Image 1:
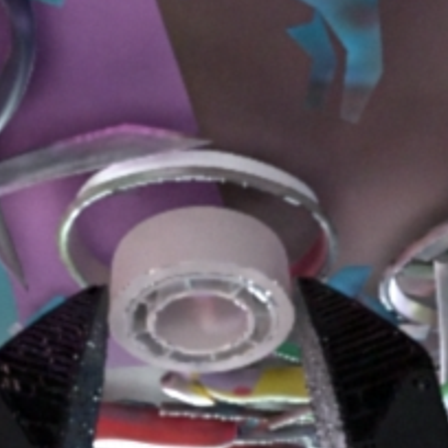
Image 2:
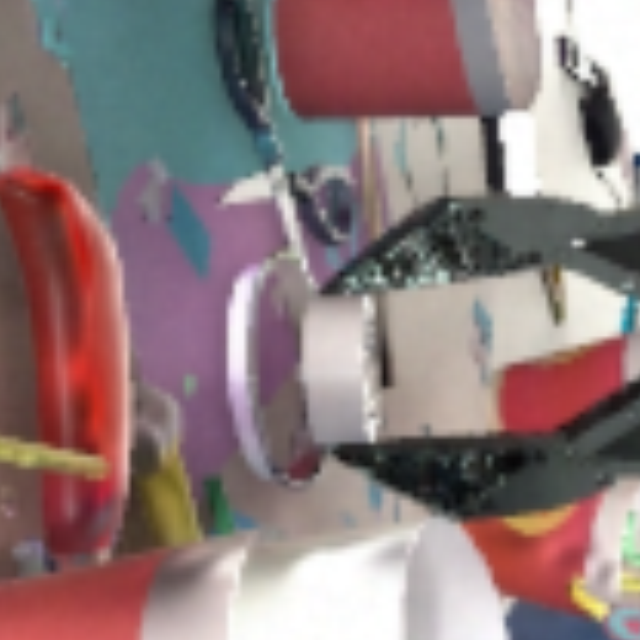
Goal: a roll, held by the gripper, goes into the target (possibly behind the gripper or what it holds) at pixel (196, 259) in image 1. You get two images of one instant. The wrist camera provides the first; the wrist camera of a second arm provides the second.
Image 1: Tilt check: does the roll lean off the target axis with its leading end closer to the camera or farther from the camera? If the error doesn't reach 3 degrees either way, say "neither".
farther
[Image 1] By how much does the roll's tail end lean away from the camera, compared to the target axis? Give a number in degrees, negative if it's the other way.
-11
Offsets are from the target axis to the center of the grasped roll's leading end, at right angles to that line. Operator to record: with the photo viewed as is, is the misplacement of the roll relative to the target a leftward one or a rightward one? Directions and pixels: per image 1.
Rightward
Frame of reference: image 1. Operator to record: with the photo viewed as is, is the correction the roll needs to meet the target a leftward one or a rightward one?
Leftward
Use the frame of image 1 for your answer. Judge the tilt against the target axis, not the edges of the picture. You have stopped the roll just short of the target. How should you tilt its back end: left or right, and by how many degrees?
Left, 3°
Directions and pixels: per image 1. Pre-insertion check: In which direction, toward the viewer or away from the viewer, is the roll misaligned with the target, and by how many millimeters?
Toward the viewer, 4.0 mm
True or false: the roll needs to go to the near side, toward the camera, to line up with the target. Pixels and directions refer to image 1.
False
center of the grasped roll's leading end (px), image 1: [200, 269]
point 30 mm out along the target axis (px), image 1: [193, 349]
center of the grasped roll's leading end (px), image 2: [312, 371]
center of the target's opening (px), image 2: [294, 371]
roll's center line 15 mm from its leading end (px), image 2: [354, 369]
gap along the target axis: 5.6 mm
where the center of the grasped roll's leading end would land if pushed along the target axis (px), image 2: [297, 373]
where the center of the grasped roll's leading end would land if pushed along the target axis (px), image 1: [200, 253]
